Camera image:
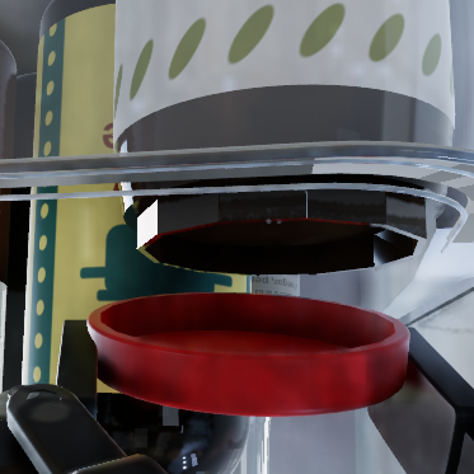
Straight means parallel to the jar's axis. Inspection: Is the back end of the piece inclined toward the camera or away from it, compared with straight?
The back end is inclined 18° away from the camera.

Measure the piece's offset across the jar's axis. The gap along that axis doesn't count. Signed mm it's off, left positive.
7 mm

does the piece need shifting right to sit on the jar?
yes

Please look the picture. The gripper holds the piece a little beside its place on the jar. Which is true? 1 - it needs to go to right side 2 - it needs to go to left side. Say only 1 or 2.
1
